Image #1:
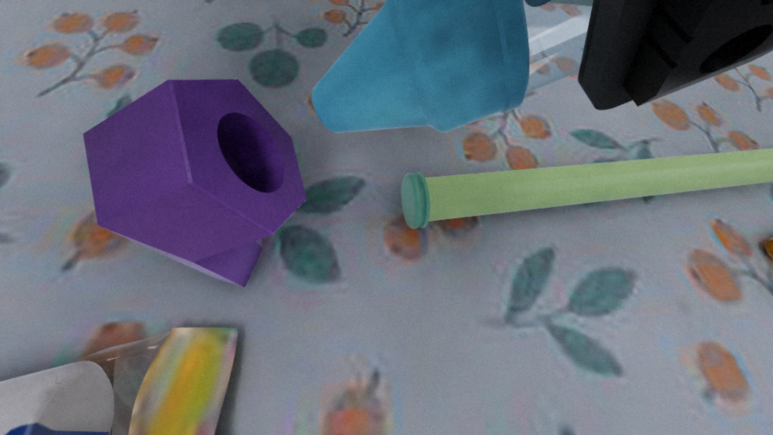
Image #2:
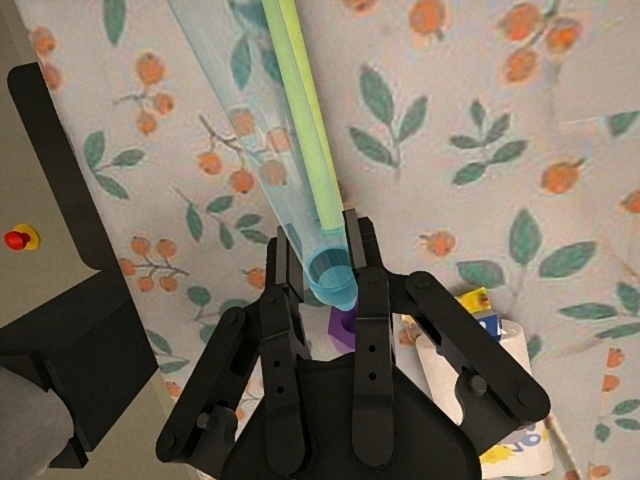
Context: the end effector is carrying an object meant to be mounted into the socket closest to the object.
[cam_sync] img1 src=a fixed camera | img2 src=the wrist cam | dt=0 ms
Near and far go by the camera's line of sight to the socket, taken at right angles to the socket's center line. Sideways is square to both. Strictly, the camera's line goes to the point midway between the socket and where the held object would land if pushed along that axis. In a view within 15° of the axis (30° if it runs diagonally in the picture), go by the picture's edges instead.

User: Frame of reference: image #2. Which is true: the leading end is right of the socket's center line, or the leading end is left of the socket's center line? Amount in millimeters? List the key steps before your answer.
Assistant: Leading end at (346, 303), socket at (355, 318)
Gap along the axis ≈ 22.5 mm
Pushed straight in, it lands at (352, 320)
Its miss has a component of 3.6 px left
Scale that way ≈ 1.4 px/mm
Offset = 3.6 / 1.4 = 2.6 mm
=> 2.6 mm left
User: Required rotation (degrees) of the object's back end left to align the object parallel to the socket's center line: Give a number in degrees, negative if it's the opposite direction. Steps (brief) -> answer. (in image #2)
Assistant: Leading end at (346, 303)
50 mm back along its center line: (328, 258)
If it were straight, that would be at (329, 257)
The difference has a component of 1.3 px left
At about 1.82 px/mm, that's 1.3 / 1.82 = 0.7 mm
Its back end leans asin(0.7 / 50) = 1° that way, so its leading end points right
=> -1
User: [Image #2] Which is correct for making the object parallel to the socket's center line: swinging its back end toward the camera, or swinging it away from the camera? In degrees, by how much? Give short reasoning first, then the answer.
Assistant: Leading end at (346, 303)
50 mm back along its center line: (328, 258)
If it were straight, that would be at (329, 257)
The difference has a component of 0.4 px toward the camera
At about 1.37 px/mm, that's 0.4 / 1.37 = 0.3 mm
Its back end leans asin(0.3 / 50) = 0° that way
=> 0 deg
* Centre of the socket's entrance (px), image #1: (255, 153)
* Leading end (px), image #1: (323, 112)
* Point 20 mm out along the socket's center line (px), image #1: (317, 125)
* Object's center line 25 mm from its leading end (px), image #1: (418, 65)
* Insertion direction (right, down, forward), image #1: [-0.91, 0.29, 0.28]
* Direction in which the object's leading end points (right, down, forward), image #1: [-0.91, 0.30, 0.29]
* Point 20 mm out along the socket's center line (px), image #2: (350, 304)
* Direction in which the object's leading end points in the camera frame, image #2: [0.26, 0.65, 0.71]
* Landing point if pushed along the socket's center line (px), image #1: (253, 144)
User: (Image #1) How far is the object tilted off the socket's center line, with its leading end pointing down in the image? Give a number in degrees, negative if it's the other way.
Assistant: 1
